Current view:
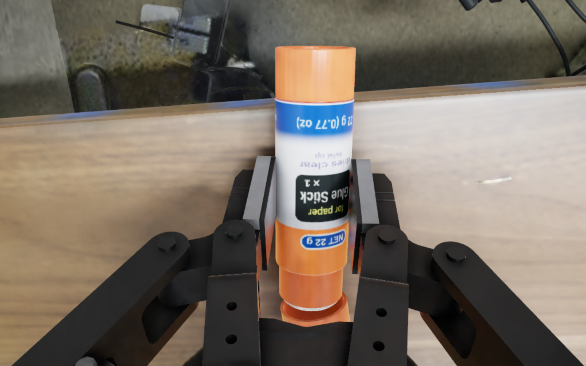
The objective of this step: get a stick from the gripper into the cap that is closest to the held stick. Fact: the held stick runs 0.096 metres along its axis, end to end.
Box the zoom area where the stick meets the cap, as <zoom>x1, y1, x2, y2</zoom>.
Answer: <zoom>150, 26, 490, 366</zoom>
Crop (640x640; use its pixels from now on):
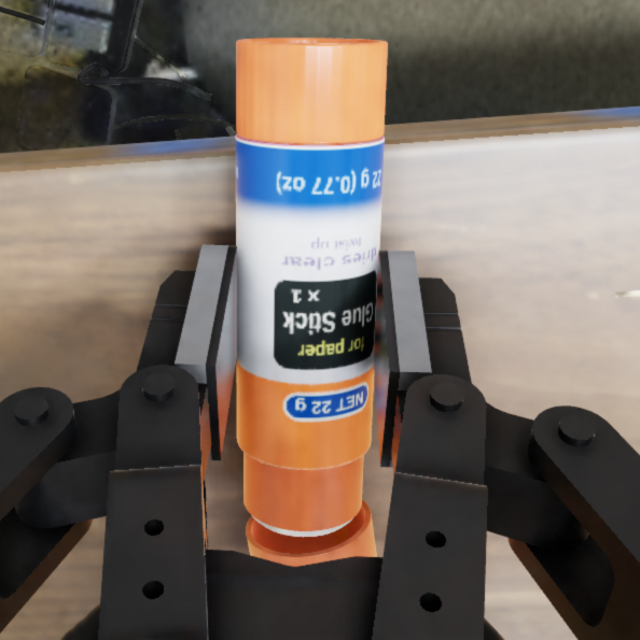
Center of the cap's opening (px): [307, 520]
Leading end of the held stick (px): [302, 509]
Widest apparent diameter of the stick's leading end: 108 px
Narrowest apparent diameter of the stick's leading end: 56 px
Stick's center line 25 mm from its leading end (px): [304, 401]
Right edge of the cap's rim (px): [365, 510]
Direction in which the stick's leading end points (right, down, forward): [-0.01, 0.95, 0.30]
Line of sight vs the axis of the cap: 59°
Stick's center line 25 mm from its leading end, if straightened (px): [284, 402]
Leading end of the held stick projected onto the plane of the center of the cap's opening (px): [305, 529]
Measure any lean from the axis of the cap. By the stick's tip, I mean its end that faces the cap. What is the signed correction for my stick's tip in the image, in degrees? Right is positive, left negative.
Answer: 9°
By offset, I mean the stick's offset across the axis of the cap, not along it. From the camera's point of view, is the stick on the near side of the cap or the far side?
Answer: The near side.
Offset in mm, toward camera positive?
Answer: 3.8 mm
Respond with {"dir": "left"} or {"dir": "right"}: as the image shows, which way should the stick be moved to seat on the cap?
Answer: {"dir": "right"}
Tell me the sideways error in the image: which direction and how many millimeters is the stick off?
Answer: Left, 0.8 mm
